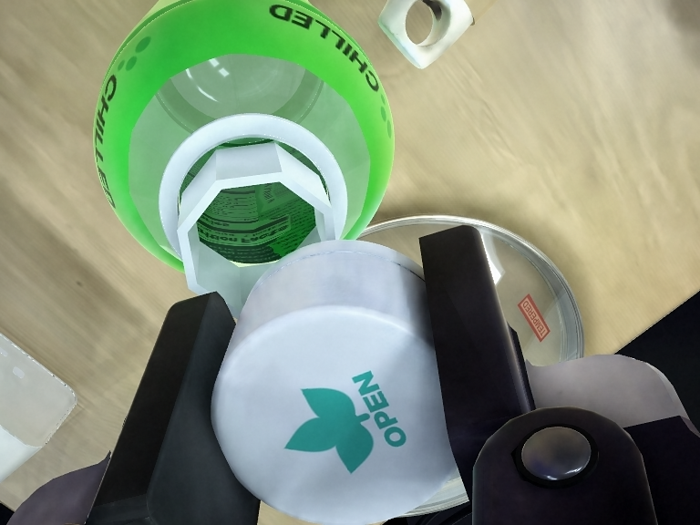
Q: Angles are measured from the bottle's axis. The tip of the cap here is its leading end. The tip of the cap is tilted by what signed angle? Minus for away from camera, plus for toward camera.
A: -3°
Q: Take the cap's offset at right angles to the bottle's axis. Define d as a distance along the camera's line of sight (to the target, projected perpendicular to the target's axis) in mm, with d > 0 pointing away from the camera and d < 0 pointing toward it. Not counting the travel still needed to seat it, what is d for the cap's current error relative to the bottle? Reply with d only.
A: 9.7
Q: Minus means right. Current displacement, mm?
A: -9.4 mm
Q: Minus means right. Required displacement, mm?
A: 9.4 mm
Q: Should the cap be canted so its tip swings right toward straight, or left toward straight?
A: Left
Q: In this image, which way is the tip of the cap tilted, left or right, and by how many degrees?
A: Right, 11 degrees
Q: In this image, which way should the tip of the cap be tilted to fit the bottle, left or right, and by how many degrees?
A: Left, 11 degrees
